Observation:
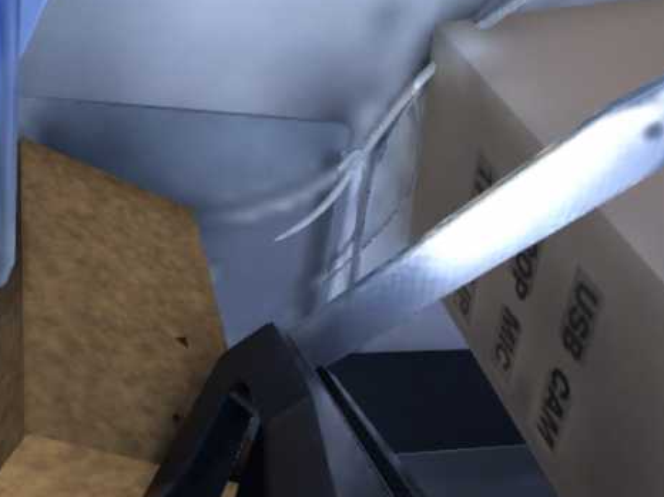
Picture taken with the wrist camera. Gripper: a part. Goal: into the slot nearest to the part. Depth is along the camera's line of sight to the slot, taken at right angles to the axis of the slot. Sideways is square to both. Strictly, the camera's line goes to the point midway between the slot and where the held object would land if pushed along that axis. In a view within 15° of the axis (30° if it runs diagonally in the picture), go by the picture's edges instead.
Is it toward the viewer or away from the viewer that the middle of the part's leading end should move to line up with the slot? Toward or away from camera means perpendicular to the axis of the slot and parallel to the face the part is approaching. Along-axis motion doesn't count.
toward
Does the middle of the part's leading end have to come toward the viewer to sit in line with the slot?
yes
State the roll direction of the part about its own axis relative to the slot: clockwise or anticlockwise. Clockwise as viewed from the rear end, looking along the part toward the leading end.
clockwise
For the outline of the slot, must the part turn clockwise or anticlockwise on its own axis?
anticlockwise
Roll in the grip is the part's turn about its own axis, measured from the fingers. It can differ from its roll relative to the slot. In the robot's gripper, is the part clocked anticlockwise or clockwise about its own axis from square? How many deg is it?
0°
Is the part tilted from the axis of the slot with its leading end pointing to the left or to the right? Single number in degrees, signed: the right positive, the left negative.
-15
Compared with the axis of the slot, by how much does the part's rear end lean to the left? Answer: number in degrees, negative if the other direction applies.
-15
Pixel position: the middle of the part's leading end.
(203, 415)
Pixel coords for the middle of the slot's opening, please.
(200, 429)
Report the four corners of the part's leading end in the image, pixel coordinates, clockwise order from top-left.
(187, 398), (219, 424), (219, 431), (187, 405)
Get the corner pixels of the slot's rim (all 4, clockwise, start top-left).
(172, 413), (224, 427), (228, 444), (175, 430)
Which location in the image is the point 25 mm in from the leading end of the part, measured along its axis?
(301, 353)
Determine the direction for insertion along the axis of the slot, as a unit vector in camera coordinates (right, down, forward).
[-0.58, 0.71, 0.39]
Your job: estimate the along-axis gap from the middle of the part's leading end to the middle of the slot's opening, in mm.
1.1 mm
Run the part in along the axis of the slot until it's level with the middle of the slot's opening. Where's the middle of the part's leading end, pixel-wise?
(200, 418)
